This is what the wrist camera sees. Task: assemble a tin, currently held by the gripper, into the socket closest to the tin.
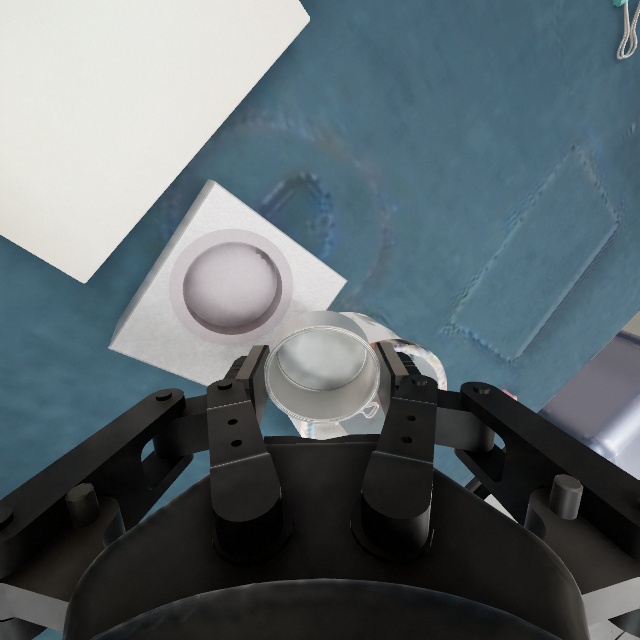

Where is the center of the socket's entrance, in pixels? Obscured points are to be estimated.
(235, 290)
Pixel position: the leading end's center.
(321, 353)
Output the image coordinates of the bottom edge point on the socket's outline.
(240, 334)
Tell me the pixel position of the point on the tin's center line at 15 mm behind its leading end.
(322, 370)
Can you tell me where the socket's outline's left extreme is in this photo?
(183, 297)
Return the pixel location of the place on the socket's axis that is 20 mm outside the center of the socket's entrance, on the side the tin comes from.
(241, 304)
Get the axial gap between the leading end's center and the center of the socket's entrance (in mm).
34.5
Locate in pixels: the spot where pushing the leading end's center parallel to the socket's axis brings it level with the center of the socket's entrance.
(299, 325)
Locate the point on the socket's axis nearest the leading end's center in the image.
(247, 316)
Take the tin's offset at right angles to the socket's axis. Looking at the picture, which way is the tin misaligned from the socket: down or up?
Down
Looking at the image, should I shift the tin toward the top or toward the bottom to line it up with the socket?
Shift it toward the top of the image.
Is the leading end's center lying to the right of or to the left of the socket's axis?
right
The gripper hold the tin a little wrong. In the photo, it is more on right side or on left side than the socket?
Right side
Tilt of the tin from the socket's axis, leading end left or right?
right
